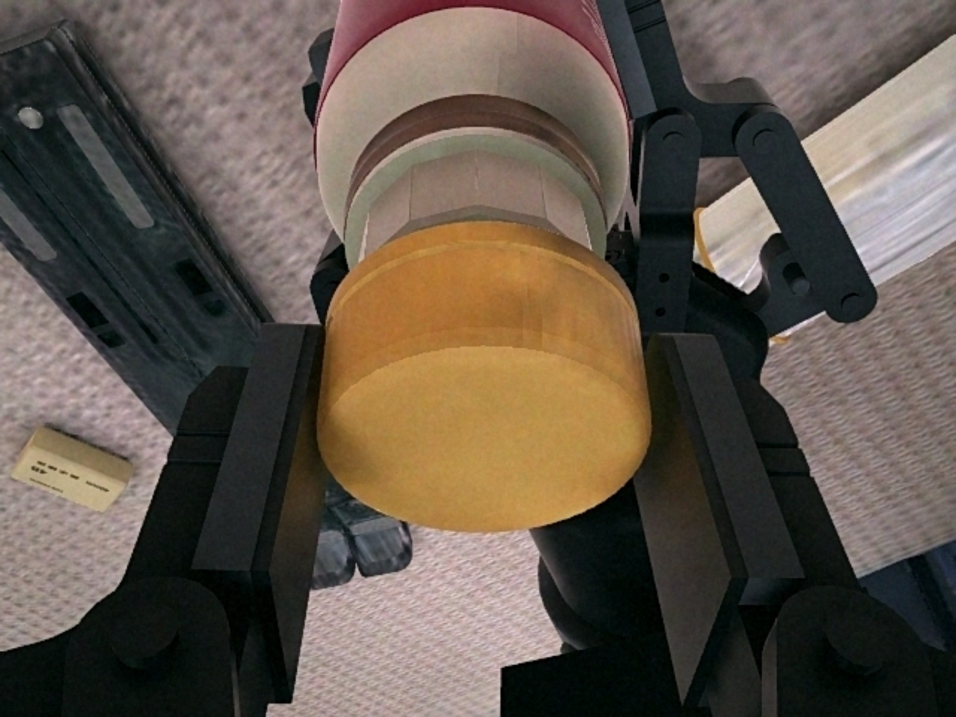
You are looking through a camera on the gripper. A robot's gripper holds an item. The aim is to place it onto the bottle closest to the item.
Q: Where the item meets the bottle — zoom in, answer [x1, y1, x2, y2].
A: [210, 100, 710, 600]
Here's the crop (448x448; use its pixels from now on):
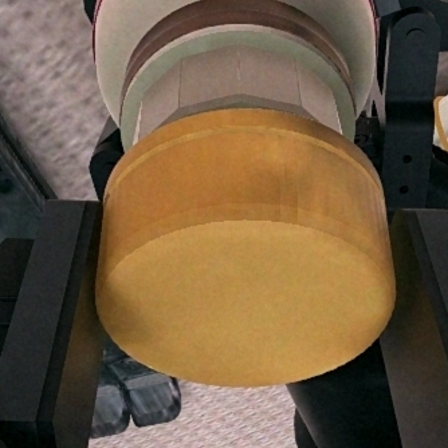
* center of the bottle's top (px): (240, 187)
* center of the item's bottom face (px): (243, 213)
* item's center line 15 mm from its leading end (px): (245, 298)
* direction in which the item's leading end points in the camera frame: [-0.01, -0.76, 0.65]
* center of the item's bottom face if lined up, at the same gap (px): (241, 221)
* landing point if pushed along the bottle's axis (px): (242, 179)
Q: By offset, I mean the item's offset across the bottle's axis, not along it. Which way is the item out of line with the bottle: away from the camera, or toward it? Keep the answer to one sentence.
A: It is out of line toward the camera.
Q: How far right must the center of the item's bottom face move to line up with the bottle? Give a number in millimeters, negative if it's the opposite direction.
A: -0.4
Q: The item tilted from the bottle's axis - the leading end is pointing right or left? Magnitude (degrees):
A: right, 1.0°
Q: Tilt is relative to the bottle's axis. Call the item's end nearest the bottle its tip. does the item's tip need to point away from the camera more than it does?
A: yes
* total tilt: 6.8°
